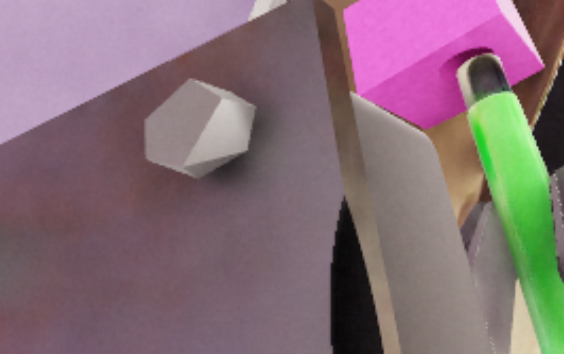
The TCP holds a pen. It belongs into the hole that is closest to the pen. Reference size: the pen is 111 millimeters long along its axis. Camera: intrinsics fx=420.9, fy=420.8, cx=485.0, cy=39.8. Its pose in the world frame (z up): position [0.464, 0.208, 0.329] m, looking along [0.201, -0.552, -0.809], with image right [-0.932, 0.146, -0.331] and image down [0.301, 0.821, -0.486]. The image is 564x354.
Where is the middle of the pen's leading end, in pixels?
(476, 64)
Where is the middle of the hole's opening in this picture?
(466, 64)
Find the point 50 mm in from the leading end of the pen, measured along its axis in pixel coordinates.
(517, 178)
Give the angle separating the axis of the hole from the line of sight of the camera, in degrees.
57°
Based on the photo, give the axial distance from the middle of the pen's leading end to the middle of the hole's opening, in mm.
0.7 mm
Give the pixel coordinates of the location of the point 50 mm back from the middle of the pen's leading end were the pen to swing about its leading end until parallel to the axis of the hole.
(520, 177)
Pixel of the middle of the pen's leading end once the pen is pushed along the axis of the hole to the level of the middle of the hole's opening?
(476, 63)
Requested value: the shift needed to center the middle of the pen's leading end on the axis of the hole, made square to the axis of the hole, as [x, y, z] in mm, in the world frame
[3.5, 0.7, 2.3]
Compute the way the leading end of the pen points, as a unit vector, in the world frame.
[0.17, -0.99, -0.01]
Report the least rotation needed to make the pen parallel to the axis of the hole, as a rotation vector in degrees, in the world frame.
[-1, 0, 1]
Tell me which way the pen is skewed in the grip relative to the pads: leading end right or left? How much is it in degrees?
0°
